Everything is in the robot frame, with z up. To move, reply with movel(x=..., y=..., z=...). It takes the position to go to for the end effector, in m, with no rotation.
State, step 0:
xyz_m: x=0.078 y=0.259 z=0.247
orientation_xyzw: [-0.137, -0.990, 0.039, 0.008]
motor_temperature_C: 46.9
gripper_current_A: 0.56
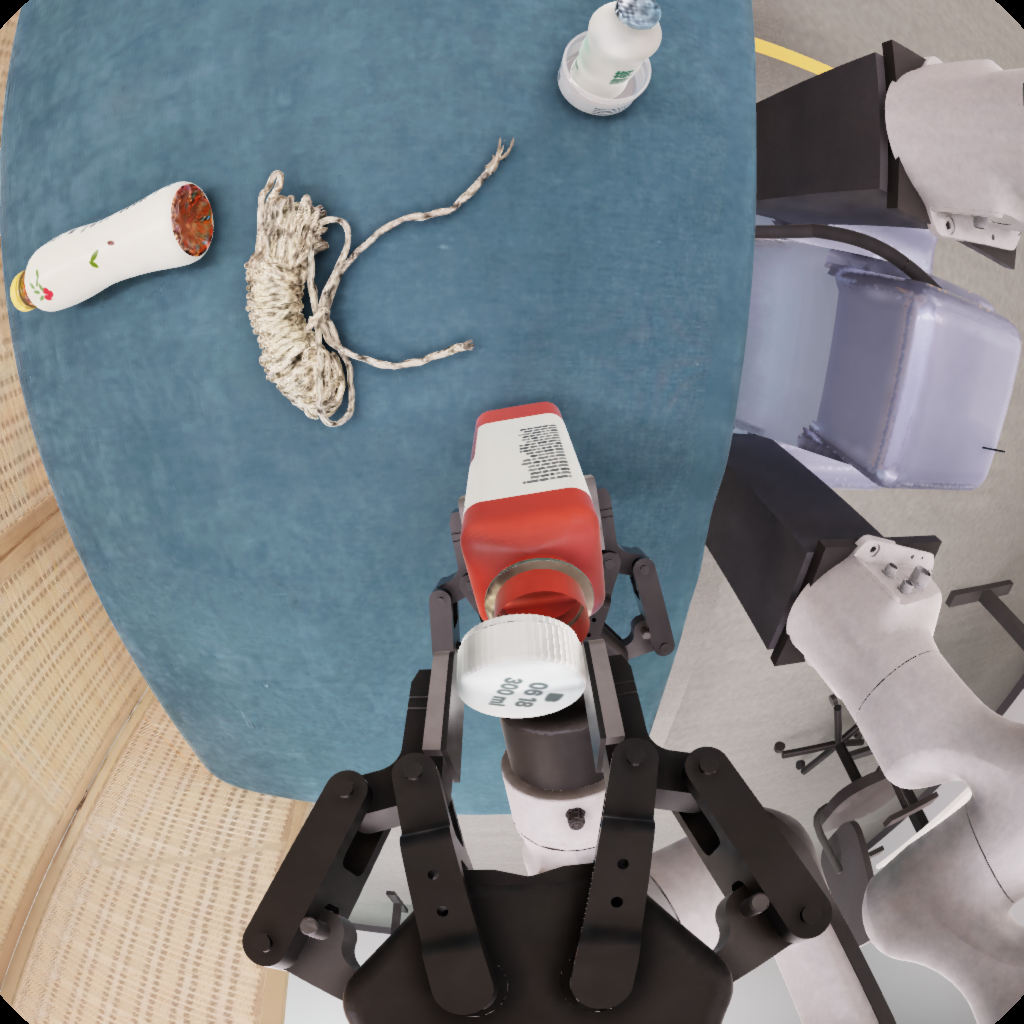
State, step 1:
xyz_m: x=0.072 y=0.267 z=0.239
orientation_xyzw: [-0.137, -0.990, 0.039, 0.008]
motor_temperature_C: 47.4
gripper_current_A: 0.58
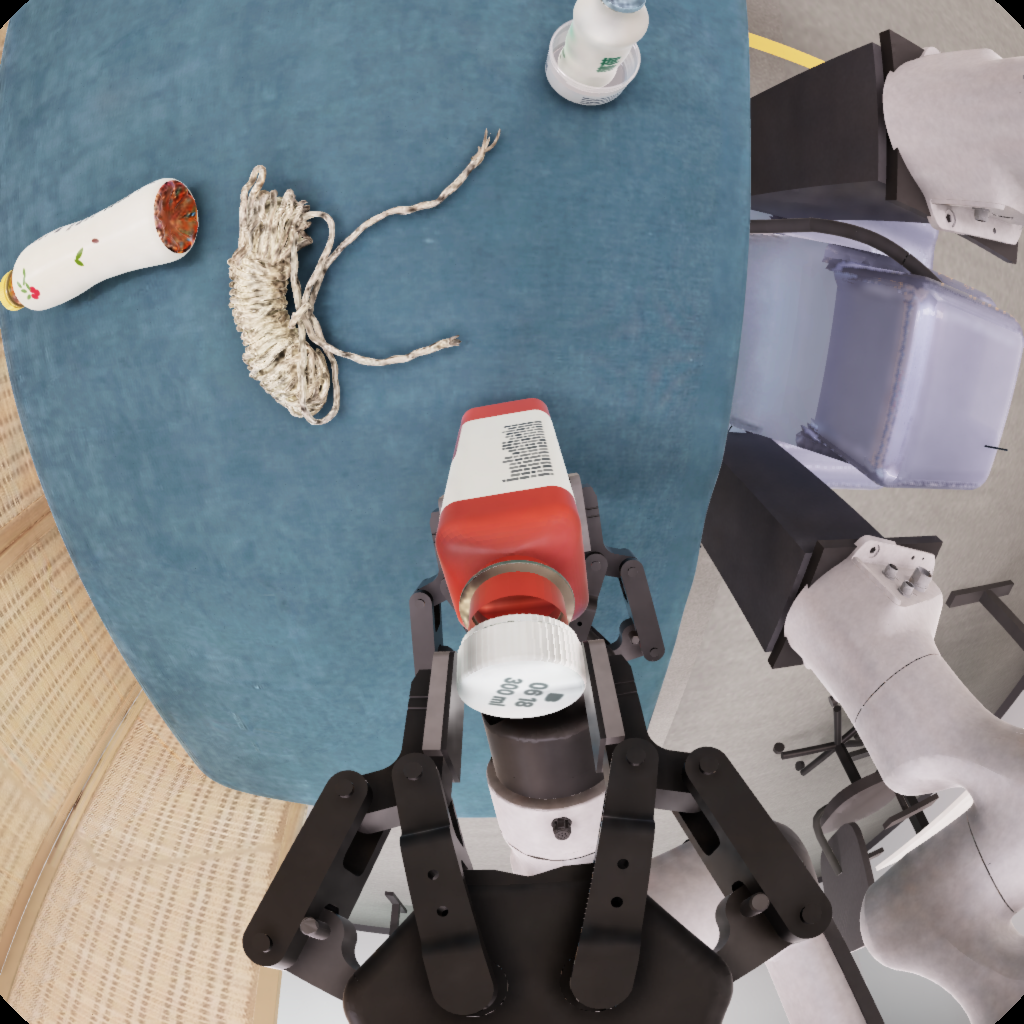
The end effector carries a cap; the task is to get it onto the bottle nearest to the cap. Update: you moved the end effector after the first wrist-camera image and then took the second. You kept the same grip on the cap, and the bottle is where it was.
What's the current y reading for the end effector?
0.267 m
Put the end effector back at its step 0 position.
movel(x=0.078, y=0.259, z=0.247)
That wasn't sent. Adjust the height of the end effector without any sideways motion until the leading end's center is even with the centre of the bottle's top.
movel(x=0.072, y=0.267, z=0.217)
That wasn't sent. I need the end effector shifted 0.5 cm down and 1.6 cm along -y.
movel(x=0.072, y=0.251, z=0.234)
